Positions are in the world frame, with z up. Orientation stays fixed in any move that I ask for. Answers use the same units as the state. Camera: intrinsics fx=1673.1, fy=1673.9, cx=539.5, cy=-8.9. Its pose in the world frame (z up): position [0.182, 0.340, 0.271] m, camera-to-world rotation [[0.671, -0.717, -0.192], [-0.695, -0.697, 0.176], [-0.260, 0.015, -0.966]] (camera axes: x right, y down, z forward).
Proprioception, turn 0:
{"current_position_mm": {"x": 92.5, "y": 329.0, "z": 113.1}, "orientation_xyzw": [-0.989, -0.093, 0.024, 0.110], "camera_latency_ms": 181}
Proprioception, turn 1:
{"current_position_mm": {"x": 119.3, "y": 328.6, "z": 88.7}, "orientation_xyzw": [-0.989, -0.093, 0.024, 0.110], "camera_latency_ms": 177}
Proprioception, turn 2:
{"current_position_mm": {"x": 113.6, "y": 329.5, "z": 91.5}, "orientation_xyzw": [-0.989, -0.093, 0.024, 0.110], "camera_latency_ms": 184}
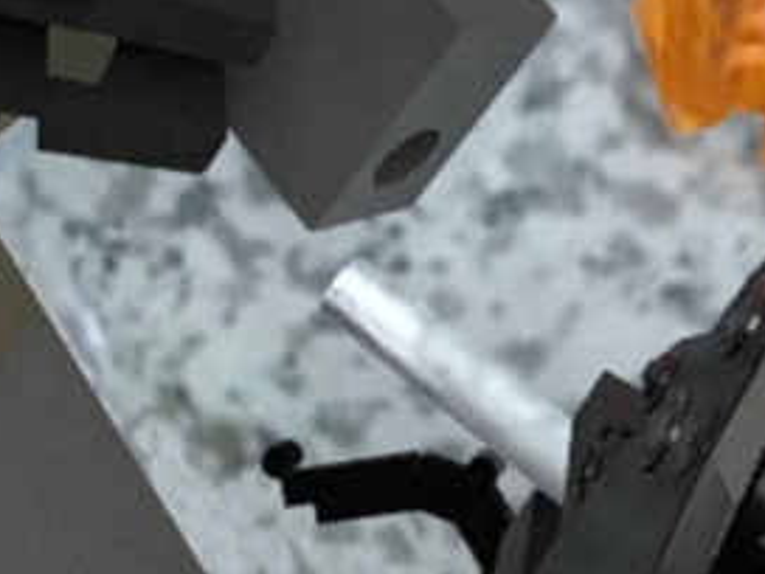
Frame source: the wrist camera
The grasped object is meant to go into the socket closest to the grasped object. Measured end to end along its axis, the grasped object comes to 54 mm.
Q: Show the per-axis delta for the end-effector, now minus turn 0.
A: {"x": 21.1, "y": 0.5, "z": -21.6}

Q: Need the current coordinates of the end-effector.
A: {"x": 113.6, "y": 329.5, "z": 91.5}

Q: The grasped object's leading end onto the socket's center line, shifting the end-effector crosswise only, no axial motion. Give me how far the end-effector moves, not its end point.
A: {"x": 11.7, "y": -2.4, "z": -11.2}
